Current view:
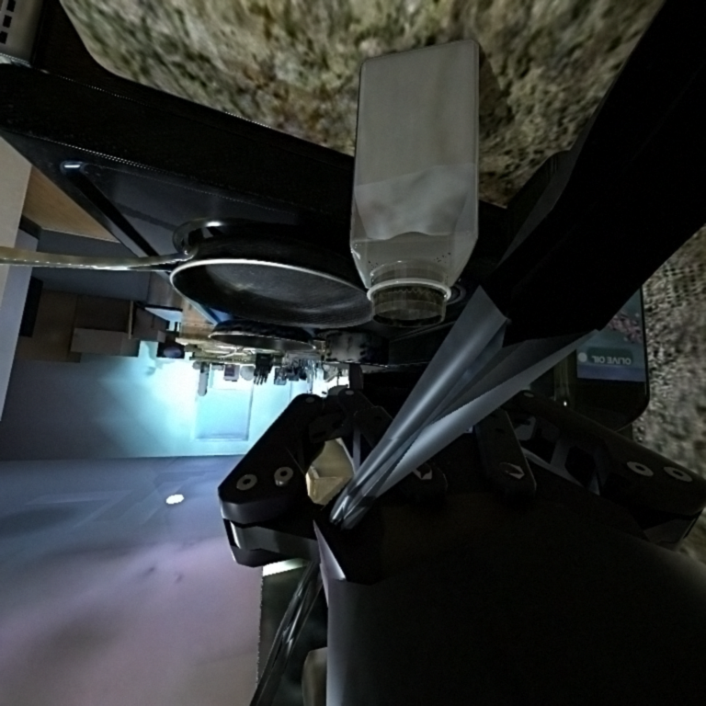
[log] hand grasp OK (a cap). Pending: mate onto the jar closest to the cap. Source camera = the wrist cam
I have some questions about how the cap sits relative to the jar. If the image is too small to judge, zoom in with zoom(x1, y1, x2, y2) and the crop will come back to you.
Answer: zoom(340, 250, 510, 420)
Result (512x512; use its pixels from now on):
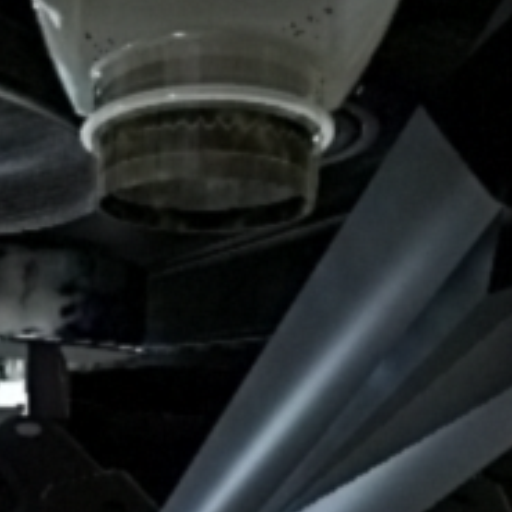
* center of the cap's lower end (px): [190, 387]
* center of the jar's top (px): [200, 208]
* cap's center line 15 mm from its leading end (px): [189, 460]
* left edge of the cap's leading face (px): [56, 381]
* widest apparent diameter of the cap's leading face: 283 px
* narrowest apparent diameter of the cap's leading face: 53 px
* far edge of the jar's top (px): [199, 232]
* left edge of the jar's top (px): [92, 207]
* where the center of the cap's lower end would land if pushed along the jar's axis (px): [198, 189]

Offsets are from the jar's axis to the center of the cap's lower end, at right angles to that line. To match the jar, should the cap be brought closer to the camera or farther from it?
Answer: Farther

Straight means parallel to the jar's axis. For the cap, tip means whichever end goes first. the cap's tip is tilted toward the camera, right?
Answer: yes

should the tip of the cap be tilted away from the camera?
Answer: yes
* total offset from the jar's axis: 15.2 mm
